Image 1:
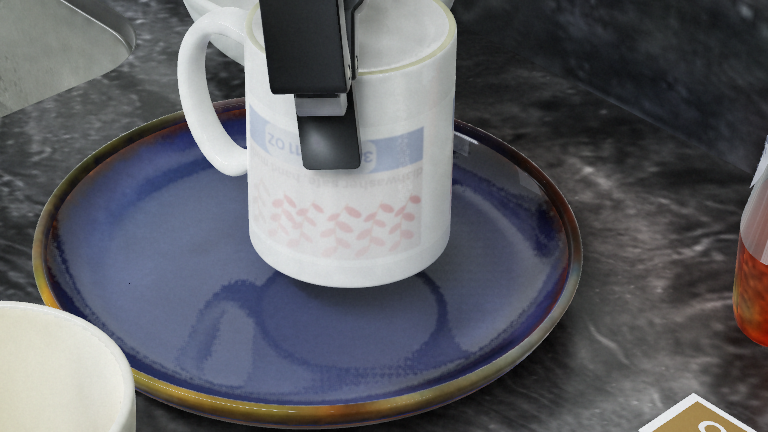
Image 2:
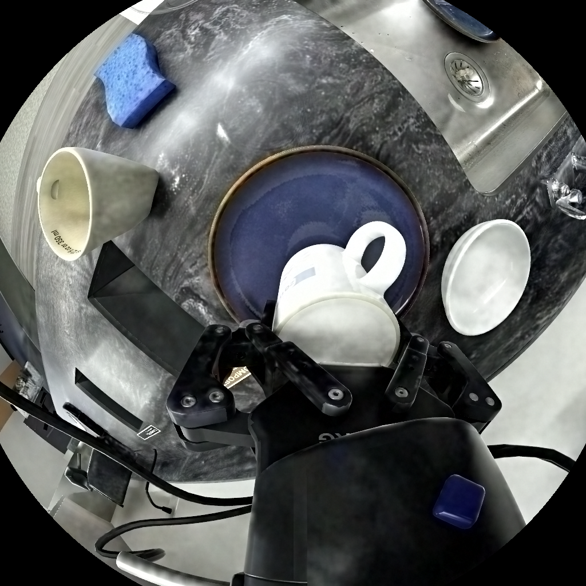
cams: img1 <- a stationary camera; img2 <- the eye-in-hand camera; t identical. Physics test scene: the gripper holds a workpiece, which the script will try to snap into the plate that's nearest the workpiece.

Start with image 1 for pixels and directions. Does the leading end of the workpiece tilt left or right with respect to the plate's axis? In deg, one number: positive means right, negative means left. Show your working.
Leading end at [349, 231]
20 mm back along its center line: [349, 189]
If it were straight, that would be at [350, 190]
The difference has a component of 0.4 px left
At about 2.51 px/mm, that's 0.4 / 2.51 = 0.2 mm
Its back end leans asin(0.2 / 20) = 1° that way, so its leading end points right
Answer: 1
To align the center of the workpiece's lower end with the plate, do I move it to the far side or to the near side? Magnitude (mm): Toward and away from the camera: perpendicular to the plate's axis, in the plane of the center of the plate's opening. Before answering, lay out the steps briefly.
Image 1: leading end at [349, 231], plate at [309, 234]
Image 2: leading end at [323, 284], plate at [322, 268]
Let g be the gap along the axis, d the offset away from image 1's camera, and s the offset to the right in image 1
s ≈ 16.4 mm
In image 1 it looks 1.1 mm out along the axis: 0.82 g + 0.58 d - 0.01 s = 1.1
In image 2 it looks -2.8 mm across the axis (right is positive): 0.98 d - 0.22 s = -2.8
Solving: g = 1.0 mm, d = 0.8 mm
Answer: Near side, 0.8 mm
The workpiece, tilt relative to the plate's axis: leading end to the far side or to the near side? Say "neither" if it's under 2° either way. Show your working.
If it were straight, the workpiece would be seen about 55° from end-on
It's seen about 56° from end-on
Its back end leans 56 - 55 = 1° to the far side, so its leading end points to the near side
Answer: neither
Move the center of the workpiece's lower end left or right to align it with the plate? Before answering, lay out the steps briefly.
Leading end at [349, 231], plate at [309, 234]
Gap along the axis ≈ 1.0 mm
Pushed straight in, it lands at [349, 233]
Its miss has a component of 40.6 px right
Scale that way ≈ 2.47 px/mm
Offset = 40.6 / 2.47 = 16.4 mm
Answer: Left
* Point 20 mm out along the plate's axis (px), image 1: [309, 193]
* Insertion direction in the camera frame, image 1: [-0.02, 0.82, 0.57]
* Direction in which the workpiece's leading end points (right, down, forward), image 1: [-0.01, 0.83, 0.55]
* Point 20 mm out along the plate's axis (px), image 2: [324, 277]
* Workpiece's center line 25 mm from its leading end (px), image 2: [325, 297]
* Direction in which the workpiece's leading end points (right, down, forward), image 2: [0.02, -0.46, 0.89]
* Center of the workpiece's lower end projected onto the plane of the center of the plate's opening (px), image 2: [322, 284]
